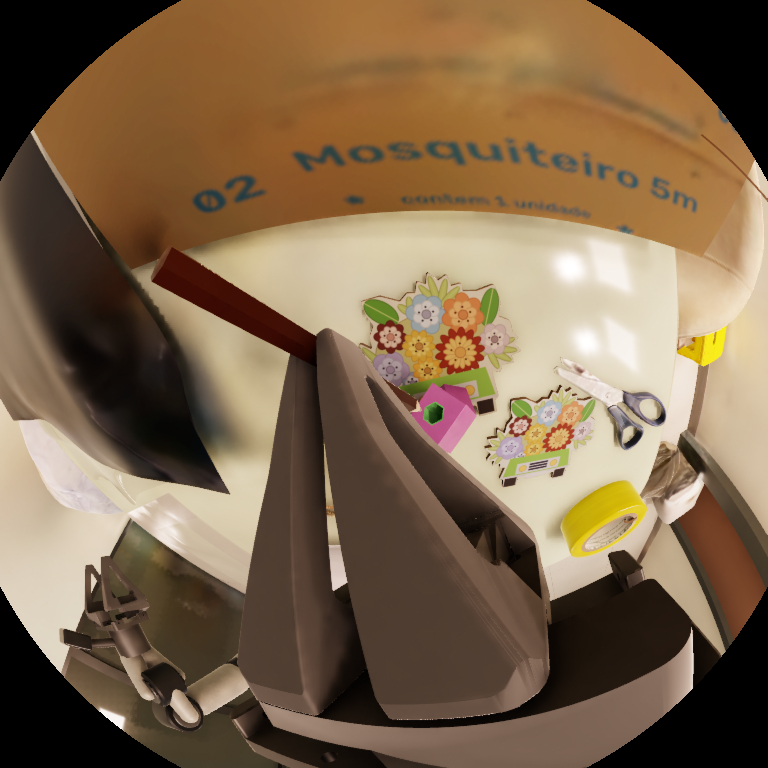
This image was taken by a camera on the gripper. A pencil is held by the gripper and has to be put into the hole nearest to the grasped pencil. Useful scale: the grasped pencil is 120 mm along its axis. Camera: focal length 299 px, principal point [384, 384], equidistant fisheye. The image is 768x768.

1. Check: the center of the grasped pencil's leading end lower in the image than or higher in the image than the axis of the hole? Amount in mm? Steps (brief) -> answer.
Leading end at [421, 410], hole at [433, 413]
Gap along the axis ≈ 25.2 mm
Pushed straight in, it lands at [437, 420]
Its miss has a component of 7.6 px toward the bottom of the picture
Scale that way ≈ 1.79 px/mm
Offset = 7.6 / 1.79 = 4.2 mm
Final answer: lower, 4.2 mm
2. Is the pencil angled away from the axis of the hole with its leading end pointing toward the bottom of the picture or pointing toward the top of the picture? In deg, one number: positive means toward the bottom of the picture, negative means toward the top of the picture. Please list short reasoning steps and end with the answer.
Leading end at [421, 410]
50 mm back along its center line: [366, 379]
If it were straight, that would be at [365, 376]
The difference has a component of 3.8 px toward the bottom of the picture
At about 2.9 px/mm, that's 3.8 / 2.9 = 1.3 mm
Its tail end leans asin(1.3 / 50) = 1° that way, so its leading end points toward the top of the picture
Final answer: -1
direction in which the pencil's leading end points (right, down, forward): [0.46, 0.27, 0.85]
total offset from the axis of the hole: 4.8 mm
